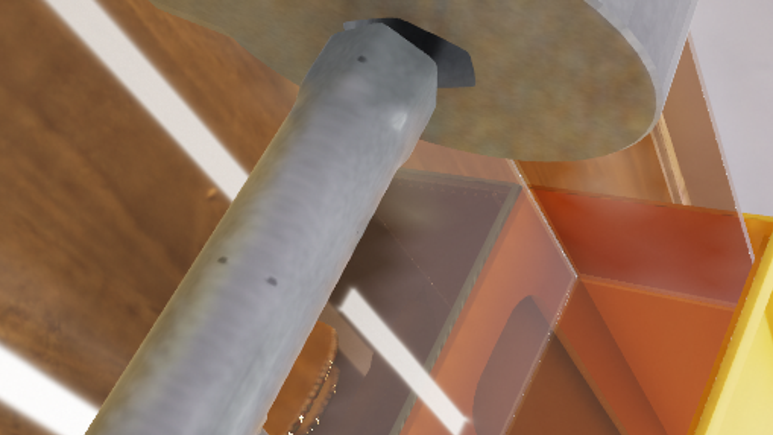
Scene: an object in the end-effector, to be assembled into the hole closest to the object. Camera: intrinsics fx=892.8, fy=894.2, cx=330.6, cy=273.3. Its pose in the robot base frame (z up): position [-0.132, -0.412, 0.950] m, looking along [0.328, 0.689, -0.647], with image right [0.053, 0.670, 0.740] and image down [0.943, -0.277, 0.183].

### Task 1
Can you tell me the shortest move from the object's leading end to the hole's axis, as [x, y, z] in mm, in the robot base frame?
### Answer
[5.4, 7.3, -4.7]
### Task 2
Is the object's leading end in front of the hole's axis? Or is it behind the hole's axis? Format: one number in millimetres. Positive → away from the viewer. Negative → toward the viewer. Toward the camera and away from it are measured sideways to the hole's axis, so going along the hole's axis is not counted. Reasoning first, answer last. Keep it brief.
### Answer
Leading end at (384, 71), hole at (410, 55)
Gap along the axis ≈ 7.7 mm
Pushed straight in, it lands at (403, 20)
Its miss has a component of 29.6 px toward the viewer
Scale that way ≈ 2.99 px/mm
Offset = 29.6 / 2.99 = 9.9 mm
Answer: -9.9
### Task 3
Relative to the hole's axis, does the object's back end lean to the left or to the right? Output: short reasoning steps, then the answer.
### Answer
Leading end at (384, 71)
50 mm back along its center line: (200, 385)
If it were straight, that would be at (245, 429)
The difference has a component of 51.6 px to the left
At about 8.68 px/mm, that's 51.6 / 8.68 = 5.9 mm
Its back end leans asin(5.9 / 50) = 7° that way, so its leading end points to the right
Answer: left
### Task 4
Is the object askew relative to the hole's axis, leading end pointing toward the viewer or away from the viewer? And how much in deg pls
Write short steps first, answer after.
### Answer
If it were straight, the object would be seen about 69° from end-on
It's seen about 49° from end-on
Its back end leans 69 - 49 = 20° toward the viewer, so its leading end points away from the viewer
Answer: 20° away
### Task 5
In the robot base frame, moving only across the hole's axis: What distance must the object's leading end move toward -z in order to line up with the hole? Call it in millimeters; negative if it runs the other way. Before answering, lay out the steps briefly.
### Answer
Move to the right ≈ 2.5 mm, along [0.39, 0.54, 0.75]
Move away from the viewer ≈ 9.9 mm, along [0.44, 0.60, -0.67]
z: 2.5 × 0.75 + 9.9 × -0.67 = -4.8 mm
Answer: 4.8
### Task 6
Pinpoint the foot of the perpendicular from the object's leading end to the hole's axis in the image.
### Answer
(391, 102)
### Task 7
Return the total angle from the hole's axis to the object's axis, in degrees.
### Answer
22
